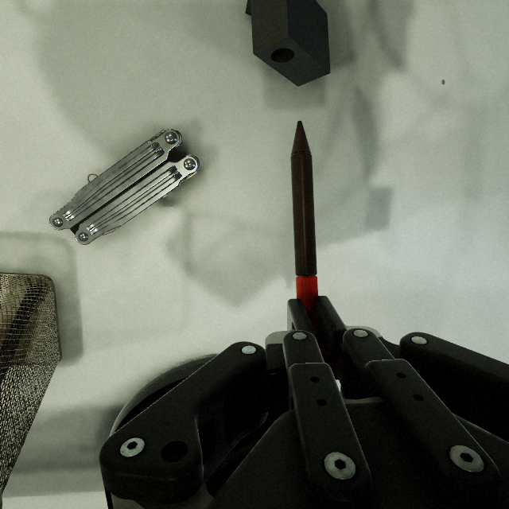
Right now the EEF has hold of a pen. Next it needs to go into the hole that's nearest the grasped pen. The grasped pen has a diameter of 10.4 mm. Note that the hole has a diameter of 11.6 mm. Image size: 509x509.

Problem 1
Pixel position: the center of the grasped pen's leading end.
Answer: [299, 121]

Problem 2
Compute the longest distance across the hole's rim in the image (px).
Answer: 24 px

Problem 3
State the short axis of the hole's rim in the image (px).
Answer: 14 px

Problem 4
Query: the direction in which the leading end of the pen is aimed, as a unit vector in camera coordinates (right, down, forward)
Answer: [-0.04, -1.00, 0.02]

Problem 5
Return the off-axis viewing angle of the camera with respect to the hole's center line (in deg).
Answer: 58°

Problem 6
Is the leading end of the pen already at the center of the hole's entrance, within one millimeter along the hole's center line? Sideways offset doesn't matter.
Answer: No

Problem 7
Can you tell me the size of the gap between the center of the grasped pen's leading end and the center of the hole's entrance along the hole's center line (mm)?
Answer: 33.9 mm

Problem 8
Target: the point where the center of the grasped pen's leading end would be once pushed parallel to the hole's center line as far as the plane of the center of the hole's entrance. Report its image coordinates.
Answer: [296, 53]

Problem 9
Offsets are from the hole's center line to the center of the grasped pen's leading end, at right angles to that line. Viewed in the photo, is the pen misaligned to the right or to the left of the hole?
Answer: Right

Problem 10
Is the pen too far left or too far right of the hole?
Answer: right

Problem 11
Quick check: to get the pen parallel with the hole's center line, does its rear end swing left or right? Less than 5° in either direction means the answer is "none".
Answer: none
